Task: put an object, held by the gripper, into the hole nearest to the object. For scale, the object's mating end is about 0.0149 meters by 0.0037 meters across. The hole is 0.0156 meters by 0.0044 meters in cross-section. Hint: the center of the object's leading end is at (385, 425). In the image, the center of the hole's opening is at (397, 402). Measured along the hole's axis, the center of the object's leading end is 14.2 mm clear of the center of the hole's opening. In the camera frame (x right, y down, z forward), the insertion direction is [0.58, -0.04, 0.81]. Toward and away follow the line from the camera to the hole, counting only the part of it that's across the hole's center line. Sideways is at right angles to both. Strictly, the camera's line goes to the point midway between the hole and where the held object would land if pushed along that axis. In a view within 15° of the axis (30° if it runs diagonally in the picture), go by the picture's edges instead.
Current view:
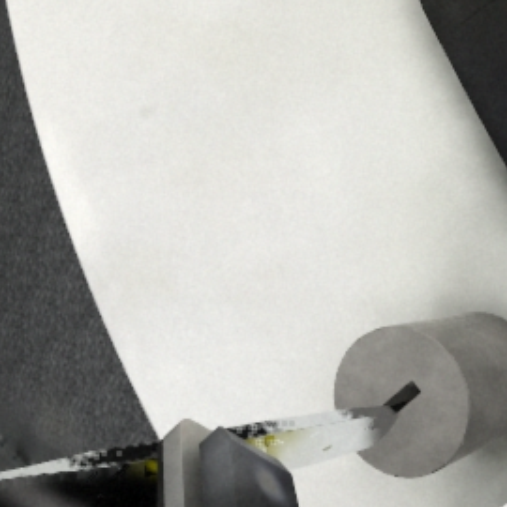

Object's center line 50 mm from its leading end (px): (293, 444)
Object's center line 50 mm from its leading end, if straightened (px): (277, 465)
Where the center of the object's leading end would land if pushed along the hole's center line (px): (409, 416)
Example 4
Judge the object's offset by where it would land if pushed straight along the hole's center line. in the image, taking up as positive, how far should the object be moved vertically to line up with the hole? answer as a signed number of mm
+5 mm
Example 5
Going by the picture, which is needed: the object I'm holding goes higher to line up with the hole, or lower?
higher
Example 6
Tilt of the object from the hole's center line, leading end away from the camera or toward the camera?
Away
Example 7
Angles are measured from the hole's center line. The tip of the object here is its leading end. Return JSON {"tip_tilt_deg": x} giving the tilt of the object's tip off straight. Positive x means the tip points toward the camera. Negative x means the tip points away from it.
{"tip_tilt_deg": -6}
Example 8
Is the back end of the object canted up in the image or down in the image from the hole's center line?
Up
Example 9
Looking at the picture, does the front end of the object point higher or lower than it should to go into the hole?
lower
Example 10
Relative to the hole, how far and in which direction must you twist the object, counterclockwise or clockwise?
Twist it 11° clockwise.
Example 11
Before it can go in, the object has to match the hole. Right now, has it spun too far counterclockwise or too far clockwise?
counterclockwise
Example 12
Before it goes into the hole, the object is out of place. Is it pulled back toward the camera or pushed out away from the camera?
Pulled back
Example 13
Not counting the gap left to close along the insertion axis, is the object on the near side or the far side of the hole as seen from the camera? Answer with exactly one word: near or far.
near
